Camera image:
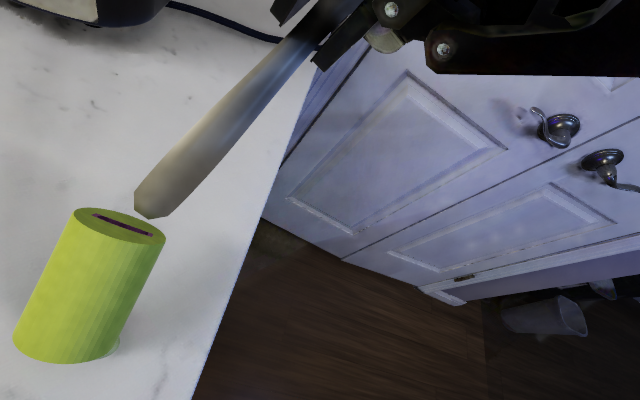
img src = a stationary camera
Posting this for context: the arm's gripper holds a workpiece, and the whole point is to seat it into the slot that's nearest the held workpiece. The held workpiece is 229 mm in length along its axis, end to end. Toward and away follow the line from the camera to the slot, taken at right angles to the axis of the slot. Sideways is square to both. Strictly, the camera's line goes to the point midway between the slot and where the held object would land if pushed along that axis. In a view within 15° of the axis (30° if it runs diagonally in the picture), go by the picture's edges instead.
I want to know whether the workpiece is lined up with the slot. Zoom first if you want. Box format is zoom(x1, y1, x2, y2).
zoom(20, 90, 230, 300)
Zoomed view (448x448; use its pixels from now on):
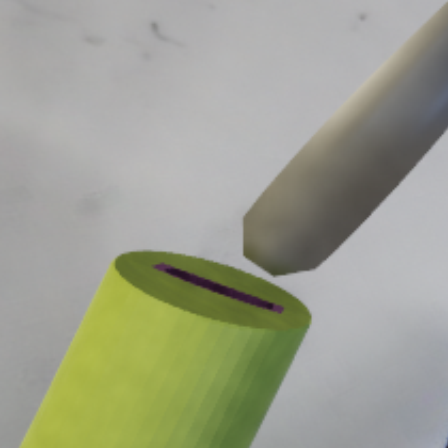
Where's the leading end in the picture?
(259, 265)
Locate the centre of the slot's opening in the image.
(220, 289)
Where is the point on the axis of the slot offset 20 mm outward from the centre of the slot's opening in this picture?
(267, 195)
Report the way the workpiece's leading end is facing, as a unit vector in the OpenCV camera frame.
[-0.67, 0.74, -0.02]
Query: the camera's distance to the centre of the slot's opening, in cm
14.5 cm
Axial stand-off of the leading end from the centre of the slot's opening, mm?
6.7 mm
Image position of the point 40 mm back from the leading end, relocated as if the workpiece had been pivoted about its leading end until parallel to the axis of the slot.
(351, 80)
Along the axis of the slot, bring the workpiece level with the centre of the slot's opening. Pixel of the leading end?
(244, 296)
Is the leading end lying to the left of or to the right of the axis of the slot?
Right
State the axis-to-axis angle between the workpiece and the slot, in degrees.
16 degrees
